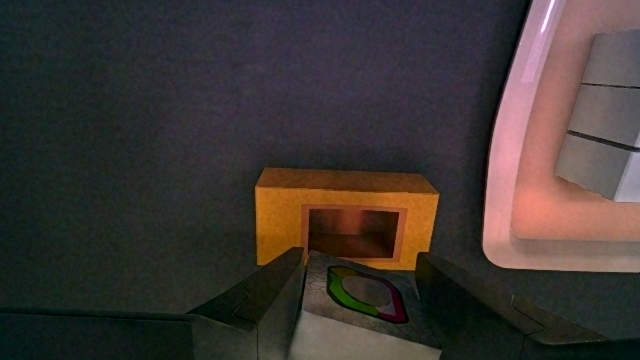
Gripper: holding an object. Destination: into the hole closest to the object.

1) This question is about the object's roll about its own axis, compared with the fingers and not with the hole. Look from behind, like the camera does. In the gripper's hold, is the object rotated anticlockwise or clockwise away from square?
It's rotated clockwise by 15 degrees.

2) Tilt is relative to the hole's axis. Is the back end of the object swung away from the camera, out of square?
No

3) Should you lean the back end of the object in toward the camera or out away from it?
away

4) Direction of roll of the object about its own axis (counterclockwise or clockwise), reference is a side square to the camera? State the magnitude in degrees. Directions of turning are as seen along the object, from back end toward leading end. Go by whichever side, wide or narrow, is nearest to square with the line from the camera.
clockwise, 24°

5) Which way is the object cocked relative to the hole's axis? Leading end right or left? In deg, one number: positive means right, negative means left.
1

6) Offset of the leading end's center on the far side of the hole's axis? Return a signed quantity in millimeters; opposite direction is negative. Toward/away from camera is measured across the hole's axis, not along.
3.2

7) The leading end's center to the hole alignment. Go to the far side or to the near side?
near side

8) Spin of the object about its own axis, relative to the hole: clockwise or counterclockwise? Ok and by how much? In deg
clockwise, 14°

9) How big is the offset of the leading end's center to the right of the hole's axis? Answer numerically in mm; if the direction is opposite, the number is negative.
-4.6
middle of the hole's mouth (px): [352, 234]
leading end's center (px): [350, 289]
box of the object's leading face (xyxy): [294, 249, 408, 327]
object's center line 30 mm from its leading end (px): [357, 345]
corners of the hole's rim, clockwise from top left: [309, 207], [399, 211], [392, 259], [307, 256]
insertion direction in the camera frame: [-0.01, -0.34, 0.94]
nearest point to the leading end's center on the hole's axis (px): [361, 280]
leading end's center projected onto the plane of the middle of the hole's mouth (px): [343, 241]
